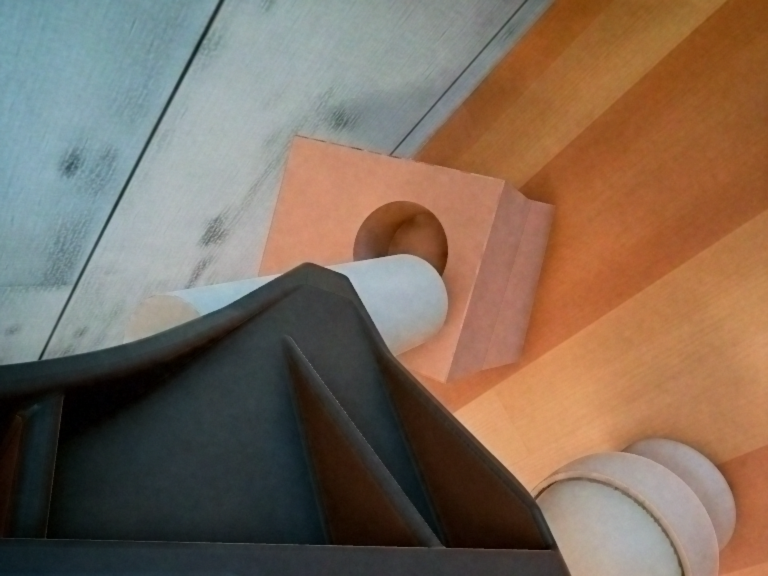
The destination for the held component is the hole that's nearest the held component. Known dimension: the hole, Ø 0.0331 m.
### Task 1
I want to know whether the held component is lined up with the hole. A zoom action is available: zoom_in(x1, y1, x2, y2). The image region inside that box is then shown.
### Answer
zoom_in(270, 80, 630, 440)
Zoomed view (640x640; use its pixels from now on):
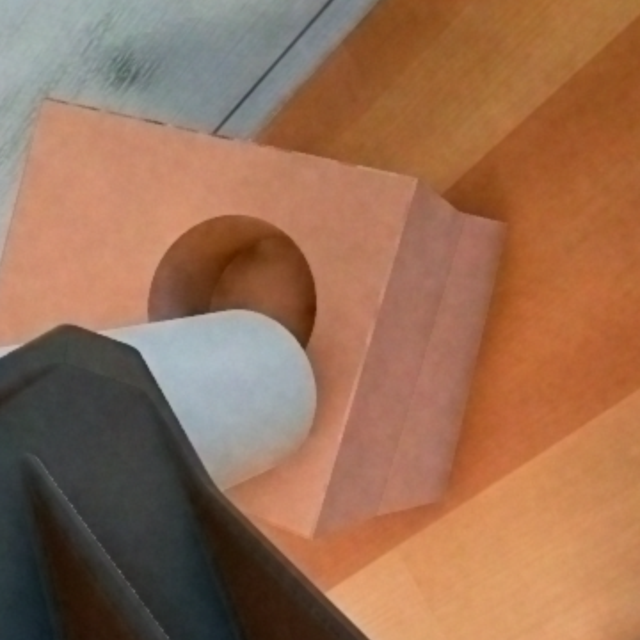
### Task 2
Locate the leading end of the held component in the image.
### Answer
x=242, y=391
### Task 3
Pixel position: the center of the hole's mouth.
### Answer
x=228, y=306
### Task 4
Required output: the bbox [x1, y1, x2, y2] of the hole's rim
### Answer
[147, 214, 316, 398]
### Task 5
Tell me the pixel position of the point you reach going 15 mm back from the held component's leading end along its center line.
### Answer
x=198, y=404
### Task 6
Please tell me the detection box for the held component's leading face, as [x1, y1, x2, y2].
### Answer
[173, 309, 317, 471]
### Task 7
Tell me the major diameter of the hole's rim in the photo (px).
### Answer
184
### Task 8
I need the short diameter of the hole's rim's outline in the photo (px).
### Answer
167
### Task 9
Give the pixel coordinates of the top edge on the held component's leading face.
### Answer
x=245, y=309
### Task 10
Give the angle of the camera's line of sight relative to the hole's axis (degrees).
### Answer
24
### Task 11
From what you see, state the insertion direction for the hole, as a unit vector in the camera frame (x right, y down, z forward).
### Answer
[0.42, 0.03, 0.91]
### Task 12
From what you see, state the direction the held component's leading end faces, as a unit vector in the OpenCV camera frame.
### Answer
[0.51, -0.13, 0.85]
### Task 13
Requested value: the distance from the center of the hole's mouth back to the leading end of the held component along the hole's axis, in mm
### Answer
3
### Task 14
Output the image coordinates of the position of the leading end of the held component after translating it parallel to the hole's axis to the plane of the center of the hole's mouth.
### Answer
x=248, y=391
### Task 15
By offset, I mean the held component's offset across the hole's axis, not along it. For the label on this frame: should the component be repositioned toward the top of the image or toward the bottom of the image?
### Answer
Top
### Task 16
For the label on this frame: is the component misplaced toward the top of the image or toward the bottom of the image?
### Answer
Bottom
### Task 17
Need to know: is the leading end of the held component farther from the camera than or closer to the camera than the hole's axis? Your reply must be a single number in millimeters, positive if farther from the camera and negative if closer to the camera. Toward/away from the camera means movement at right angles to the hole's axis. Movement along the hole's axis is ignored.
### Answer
-6
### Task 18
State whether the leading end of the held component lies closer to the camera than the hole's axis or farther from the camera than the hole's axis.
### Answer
Closer
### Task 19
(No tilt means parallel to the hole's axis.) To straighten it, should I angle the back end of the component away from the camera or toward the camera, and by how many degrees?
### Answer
Toward the camera, 5 degrees
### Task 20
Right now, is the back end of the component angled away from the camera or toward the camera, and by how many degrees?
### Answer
Away from the camera, 5 degrees
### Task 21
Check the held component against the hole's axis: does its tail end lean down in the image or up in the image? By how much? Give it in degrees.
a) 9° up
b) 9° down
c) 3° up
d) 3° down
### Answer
b
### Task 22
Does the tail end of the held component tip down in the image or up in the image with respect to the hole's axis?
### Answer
Down
